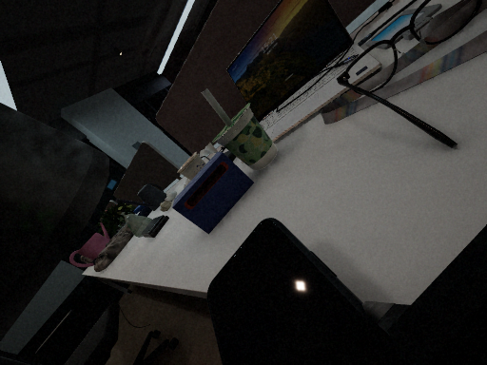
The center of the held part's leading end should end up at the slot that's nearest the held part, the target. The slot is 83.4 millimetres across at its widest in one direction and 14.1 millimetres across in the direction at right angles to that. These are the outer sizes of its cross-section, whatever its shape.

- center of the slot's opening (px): (206, 185)
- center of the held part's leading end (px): (238, 252)
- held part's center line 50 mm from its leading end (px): (272, 314)
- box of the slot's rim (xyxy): [186, 165, 226, 205]
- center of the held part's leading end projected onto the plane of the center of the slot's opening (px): (211, 198)

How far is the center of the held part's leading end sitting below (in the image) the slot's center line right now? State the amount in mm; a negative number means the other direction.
21.0

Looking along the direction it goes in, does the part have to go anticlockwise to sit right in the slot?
No

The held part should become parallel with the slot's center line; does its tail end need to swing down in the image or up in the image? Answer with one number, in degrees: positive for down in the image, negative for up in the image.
-12.0

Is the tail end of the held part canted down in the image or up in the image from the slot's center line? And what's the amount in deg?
down, 12.0°

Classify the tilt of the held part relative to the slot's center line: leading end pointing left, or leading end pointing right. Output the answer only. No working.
left

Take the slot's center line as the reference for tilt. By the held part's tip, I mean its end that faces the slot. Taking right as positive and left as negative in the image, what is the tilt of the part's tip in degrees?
-6.6°
